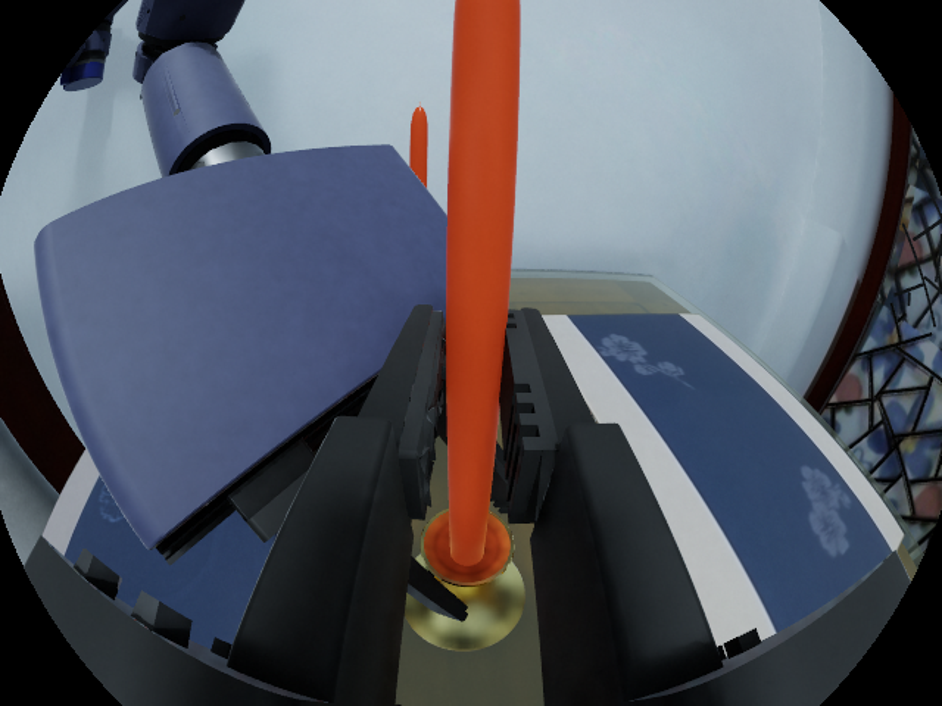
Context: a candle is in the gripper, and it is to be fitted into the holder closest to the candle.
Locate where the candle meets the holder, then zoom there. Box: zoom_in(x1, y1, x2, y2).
zoom_in(350, 470, 530, 650)
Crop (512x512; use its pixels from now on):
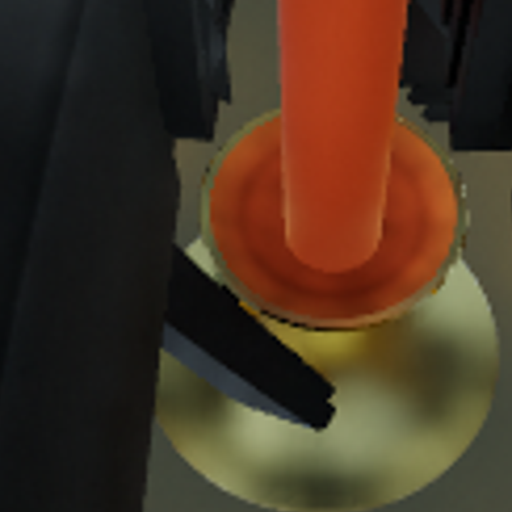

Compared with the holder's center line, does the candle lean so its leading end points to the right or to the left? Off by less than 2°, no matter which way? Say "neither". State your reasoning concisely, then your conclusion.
Leading end at (332, 234)
30 mm back along its center line: (338, 103)
If it were straight, that would be at (343, 119)
The difference has a component of 6.0 px to the left
At about 10.07 px/mm, that's 6.0 / 10.07 = 0.6 mm
Its back end leans asin(0.6 / 30) = 1° that way, so its leading end points to the right
=> neither

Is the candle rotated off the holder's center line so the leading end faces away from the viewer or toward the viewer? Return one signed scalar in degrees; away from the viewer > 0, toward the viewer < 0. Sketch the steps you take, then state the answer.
Leading end at (332, 234)
30 mm back along its center line: (338, 103)
If it were straight, that would be at (343, 119)
The difference has a component of 15.3 px away from the viewer
At about 8.38 px/mm, that's 15.3 / 8.38 = 1.8 mm
Its back end leans asin(1.8 / 30) = 3° that way, so its leading end points toward the viewer
=> -3

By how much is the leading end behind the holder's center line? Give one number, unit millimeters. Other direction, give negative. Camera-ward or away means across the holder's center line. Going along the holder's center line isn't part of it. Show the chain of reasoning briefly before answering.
Leading end at (332, 234), holder at (333, 206)
Gap along the axis ≈ 3.7 mm
Pushed straight in, it lands at (331, 245)
Its miss has a component of 39.0 px toward the viewer
Scale that way ≈ 6.8 px/mm
Offset = 39.0 / 6.8 = 5.7 mm
=> -5.7

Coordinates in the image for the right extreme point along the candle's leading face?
(380, 237)

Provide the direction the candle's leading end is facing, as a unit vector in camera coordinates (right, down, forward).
[-0.03, 0.87, 0.50]

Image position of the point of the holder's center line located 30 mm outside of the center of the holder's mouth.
(343, 90)

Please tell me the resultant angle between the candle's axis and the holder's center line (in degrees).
4
